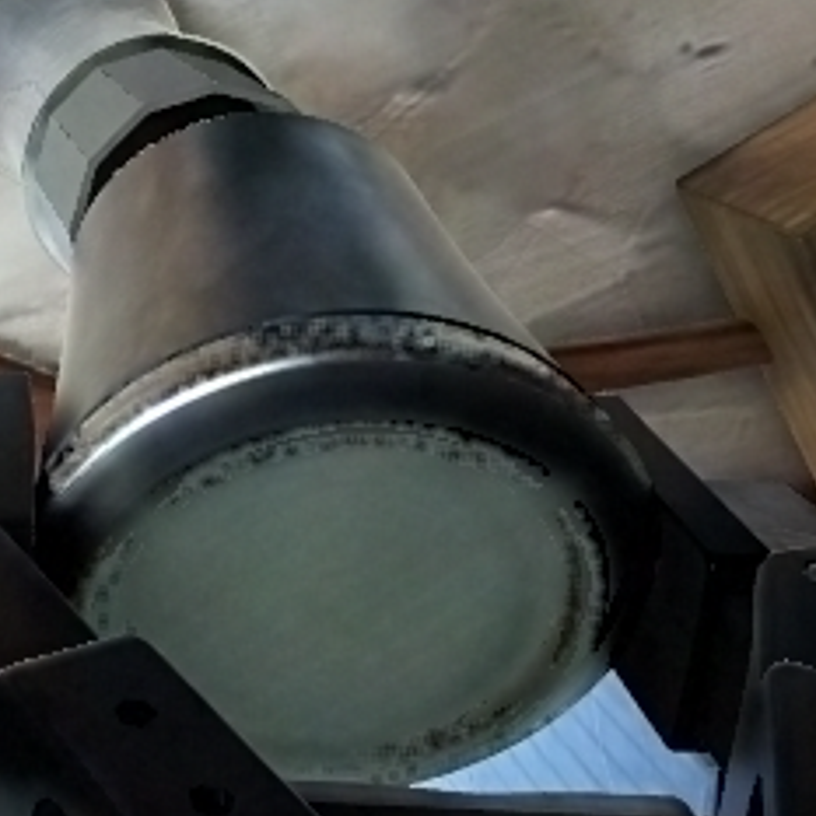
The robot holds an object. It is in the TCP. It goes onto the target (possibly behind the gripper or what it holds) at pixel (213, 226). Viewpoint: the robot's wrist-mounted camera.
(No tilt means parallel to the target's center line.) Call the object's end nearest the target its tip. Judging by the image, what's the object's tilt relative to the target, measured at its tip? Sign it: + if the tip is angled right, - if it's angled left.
6°
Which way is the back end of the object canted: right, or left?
It's canted left.
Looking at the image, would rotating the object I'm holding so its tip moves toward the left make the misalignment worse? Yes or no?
No
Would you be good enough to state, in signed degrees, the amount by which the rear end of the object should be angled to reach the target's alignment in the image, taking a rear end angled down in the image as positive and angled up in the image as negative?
-18°
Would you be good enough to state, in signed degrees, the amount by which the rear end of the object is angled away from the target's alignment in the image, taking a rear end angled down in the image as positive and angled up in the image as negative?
+18°
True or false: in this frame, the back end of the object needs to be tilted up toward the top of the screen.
True
